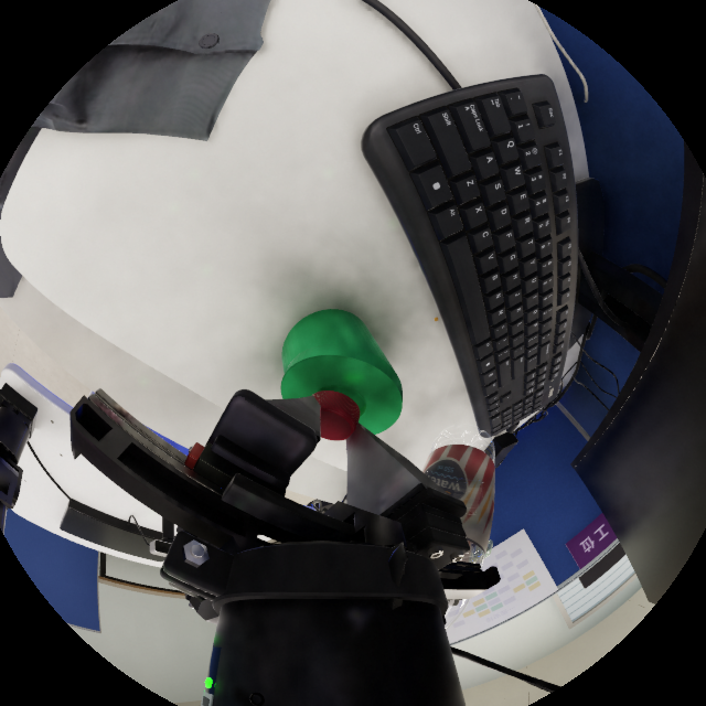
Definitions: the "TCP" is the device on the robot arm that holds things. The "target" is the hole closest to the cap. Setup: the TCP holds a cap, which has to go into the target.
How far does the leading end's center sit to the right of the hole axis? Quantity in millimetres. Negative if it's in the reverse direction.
-2.6
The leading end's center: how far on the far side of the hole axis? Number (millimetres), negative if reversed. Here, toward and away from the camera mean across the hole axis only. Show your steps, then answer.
Leading end at [333, 409], hole at [339, 404]
Gap along the axis ≈ 12.6 mm
Pushed straight in, it lands at [337, 393]
Its miss has a component of 9.5 px nearer to the camera
Scale that way ≈ 1.04 px/mm
Offset = 9.5 / 1.04 = 9.1 mm
So: -9.1
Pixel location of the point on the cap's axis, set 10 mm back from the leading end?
[329, 422]
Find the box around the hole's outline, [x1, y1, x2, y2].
[313, 385, 366, 420]
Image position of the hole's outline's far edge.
[335, 419]
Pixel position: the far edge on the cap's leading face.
[330, 424]
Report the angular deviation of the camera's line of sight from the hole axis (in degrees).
51°
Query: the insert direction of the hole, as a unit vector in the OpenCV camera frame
[0.14, -0.62, 0.77]
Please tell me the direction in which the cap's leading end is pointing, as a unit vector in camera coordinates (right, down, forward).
[0.19, -0.59, 0.78]
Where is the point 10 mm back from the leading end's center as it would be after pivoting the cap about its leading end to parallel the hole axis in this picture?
[330, 423]
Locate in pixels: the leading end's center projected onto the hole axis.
[336, 419]
